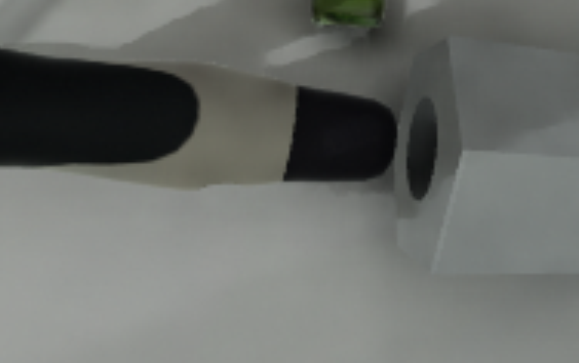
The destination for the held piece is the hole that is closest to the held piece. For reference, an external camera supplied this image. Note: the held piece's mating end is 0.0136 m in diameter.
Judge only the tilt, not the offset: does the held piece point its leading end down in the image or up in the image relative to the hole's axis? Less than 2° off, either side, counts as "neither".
neither

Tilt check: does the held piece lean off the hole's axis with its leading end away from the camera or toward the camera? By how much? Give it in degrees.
away, 3°

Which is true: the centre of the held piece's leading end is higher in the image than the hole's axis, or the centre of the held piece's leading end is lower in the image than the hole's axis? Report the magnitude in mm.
higher, 0.6 mm

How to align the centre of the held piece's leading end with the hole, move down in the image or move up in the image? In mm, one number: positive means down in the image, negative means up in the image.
0.6
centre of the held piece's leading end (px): (391, 141)
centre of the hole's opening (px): (420, 147)
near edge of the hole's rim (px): (436, 149)
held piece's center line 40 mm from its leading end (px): (74, 114)
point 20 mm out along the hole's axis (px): (285, 138)
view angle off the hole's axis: 74°
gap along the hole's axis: 4.8 mm
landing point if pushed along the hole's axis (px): (421, 143)
